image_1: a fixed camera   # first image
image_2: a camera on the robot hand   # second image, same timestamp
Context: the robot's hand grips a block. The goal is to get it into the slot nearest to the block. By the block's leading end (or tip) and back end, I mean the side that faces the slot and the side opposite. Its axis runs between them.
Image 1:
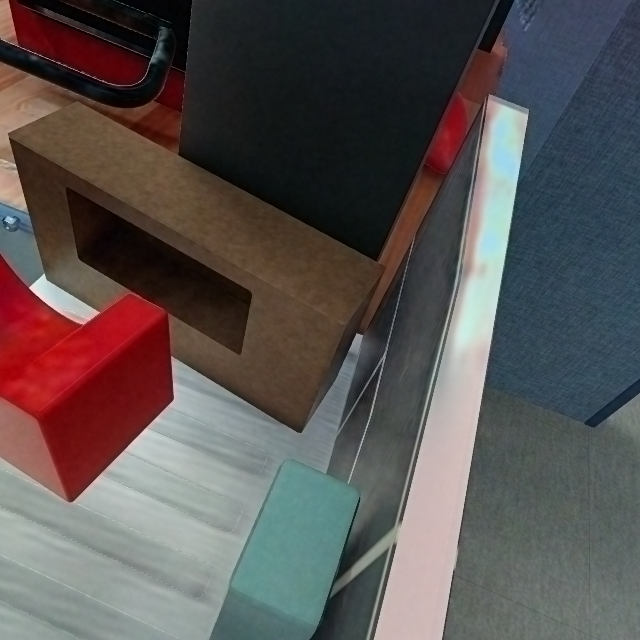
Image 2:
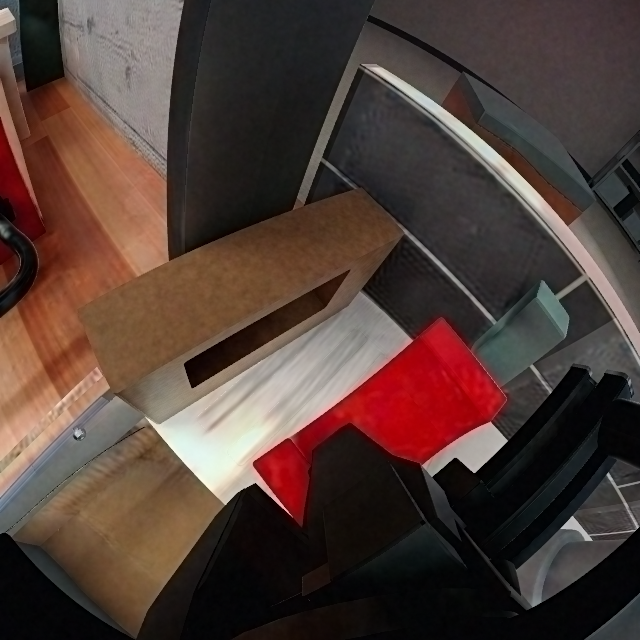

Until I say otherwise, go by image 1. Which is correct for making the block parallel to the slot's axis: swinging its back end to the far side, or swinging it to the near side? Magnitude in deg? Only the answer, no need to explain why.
3° to the far side
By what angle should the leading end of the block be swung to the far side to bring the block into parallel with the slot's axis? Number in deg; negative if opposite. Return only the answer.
-3
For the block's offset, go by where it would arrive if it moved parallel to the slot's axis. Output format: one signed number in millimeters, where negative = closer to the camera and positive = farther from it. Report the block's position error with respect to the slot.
-14.2
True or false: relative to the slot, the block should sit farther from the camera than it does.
True
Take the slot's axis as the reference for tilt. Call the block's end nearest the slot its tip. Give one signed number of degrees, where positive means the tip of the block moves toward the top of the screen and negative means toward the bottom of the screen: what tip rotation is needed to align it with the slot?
3
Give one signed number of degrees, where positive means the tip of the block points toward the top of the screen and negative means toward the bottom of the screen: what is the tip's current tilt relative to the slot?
-3
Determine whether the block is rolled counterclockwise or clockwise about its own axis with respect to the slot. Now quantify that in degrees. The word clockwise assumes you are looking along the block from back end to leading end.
7° counterclockwise
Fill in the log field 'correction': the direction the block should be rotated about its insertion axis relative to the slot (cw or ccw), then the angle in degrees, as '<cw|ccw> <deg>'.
cw 7
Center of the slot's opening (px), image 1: [156, 274]
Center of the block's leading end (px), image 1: [64, 300]
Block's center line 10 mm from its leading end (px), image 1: [26, 326]
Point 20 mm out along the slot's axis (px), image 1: [106, 316]
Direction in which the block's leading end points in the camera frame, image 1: [0.46, -0.56, 0.69]
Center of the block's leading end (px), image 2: [347, 394]
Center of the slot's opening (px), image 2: [269, 329]
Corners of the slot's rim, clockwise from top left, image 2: [182, 363], [351, 268], [325, 307], [191, 389]
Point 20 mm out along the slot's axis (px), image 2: [306, 378]
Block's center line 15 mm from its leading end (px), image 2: [381, 437]
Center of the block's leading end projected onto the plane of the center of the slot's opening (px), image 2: [279, 305]
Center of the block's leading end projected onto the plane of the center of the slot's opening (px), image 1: [155, 230]
